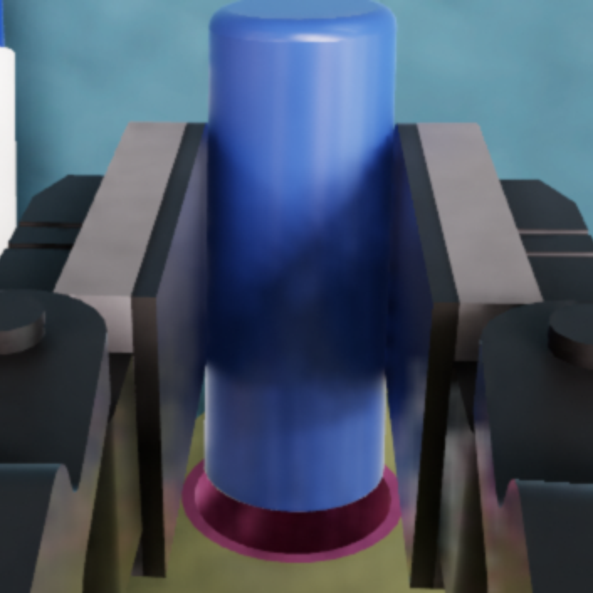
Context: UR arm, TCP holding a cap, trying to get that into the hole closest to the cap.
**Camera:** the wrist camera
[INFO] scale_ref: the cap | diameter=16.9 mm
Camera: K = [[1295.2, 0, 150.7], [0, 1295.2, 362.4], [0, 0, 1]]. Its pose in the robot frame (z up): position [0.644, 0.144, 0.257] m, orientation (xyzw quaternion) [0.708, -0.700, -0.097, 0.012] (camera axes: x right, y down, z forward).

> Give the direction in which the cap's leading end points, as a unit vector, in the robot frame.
[-0.96, 0.00, -0.27]

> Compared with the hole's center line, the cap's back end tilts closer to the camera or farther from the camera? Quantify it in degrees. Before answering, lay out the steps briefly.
Leading end at (293, 467)
30 mm back along its center line: (299, 160)
If it were straight, that would be at (298, 169)
The difference has a component of 10.7 px farther from the camera
At about 4.17 px/mm, that's 10.7 / 4.17 = 2.6 mm
Its back end leans asin(2.6 / 30) = 5° that way, so its leading end points closer to the camera
=> Farther, 5°

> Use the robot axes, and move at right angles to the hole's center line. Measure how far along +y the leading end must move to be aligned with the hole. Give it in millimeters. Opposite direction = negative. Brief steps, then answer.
Move right ≈ -0.1 mm, along [0.00, -1.00, -0.01]
Move farther from the camera ≈ 0.4 mm, along [0.35, 0.01, -0.94]
y: -0.1 × -1.0 + 0.4 × 0.01 = 0.1 mm
=> 0.1

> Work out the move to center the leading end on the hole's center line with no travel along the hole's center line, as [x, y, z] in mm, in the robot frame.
[0.1, 0.1, -0.4]

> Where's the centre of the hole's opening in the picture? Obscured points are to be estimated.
(292, 494)

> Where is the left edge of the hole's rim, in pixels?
(194, 491)

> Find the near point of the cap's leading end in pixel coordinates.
(292, 513)

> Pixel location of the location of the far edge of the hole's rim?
(293, 441)

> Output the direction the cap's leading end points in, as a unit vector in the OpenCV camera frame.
[0.03, 0.91, 0.41]

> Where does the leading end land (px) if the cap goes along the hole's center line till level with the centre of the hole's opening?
(292, 496)
